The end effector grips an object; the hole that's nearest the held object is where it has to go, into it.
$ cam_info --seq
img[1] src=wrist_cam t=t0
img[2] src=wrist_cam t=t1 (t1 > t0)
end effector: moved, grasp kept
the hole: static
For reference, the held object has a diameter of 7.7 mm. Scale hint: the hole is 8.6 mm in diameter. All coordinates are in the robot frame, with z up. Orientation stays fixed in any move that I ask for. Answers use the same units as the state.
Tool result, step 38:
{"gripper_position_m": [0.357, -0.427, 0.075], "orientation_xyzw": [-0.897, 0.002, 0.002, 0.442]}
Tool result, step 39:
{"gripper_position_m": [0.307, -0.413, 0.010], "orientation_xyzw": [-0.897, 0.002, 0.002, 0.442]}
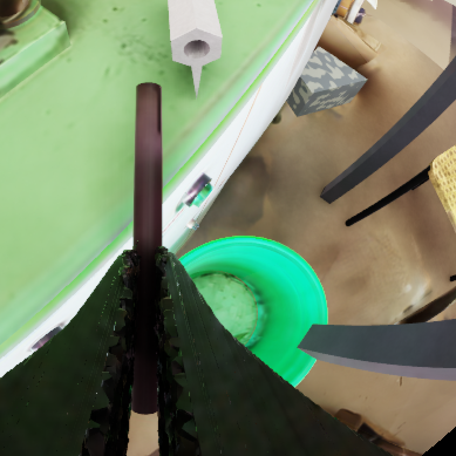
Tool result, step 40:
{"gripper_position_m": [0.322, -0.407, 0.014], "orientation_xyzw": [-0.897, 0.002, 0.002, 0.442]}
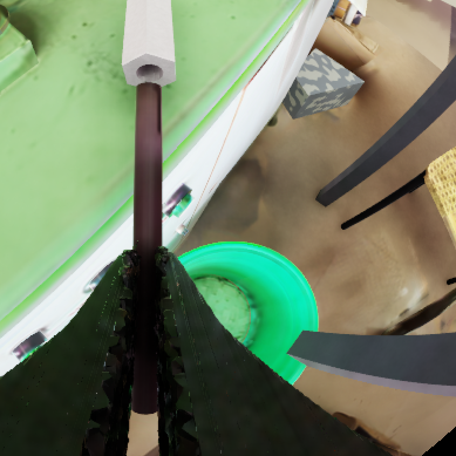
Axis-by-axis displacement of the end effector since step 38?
[-0.035, 0.020, -0.061]
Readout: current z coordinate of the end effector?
0.014 m
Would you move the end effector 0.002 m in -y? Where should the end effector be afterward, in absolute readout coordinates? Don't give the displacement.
[0.322, -0.409, 0.014]
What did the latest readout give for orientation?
[-0.897, 0.002, 0.002, 0.442]
